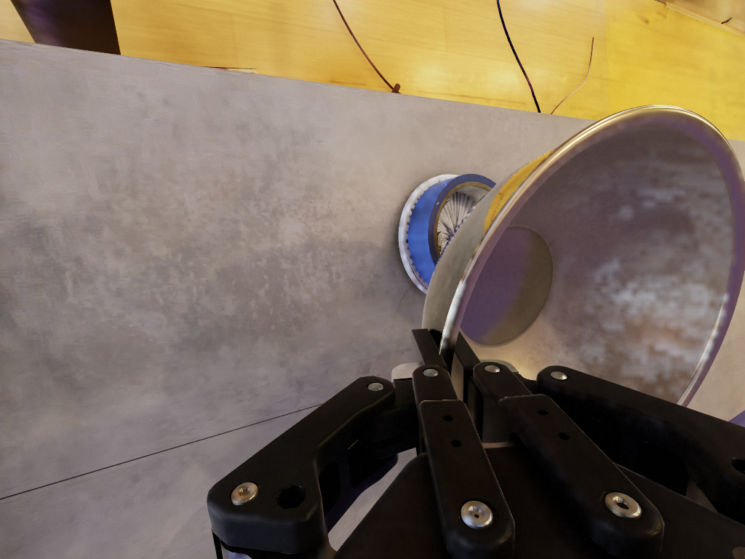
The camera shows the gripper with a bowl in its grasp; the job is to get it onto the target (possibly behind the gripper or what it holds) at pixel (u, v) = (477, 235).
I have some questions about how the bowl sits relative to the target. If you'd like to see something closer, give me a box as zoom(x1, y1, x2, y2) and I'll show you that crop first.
zoom(300, 70, 730, 500)
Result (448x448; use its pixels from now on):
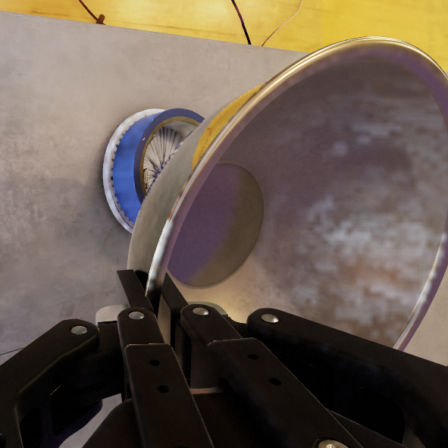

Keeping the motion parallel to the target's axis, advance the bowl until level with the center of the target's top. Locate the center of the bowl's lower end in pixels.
(164, 223)

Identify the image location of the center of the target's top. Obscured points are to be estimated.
(185, 172)

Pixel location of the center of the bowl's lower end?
(214, 226)

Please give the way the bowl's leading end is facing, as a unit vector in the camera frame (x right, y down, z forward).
[-0.40, -0.28, 0.87]

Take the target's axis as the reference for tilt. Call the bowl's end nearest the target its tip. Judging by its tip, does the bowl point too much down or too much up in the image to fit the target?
up

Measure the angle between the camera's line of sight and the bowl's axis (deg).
46

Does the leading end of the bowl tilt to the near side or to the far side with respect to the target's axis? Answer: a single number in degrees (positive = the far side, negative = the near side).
5

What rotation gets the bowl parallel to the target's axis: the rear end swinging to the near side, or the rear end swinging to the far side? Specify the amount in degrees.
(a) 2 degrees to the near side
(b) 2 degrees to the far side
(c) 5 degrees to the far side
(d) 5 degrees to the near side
c

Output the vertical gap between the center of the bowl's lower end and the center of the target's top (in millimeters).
45.0

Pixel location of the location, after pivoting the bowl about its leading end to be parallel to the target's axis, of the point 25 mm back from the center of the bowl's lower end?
(249, 229)

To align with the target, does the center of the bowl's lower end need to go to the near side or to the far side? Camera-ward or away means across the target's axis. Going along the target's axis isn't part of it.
far side

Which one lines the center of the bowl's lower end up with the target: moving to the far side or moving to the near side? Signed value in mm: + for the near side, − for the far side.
-20.3

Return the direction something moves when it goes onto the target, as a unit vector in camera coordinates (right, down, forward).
[-0.49, -0.03, 0.87]

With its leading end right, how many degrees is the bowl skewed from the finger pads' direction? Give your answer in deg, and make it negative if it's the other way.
-21

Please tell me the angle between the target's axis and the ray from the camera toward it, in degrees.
45
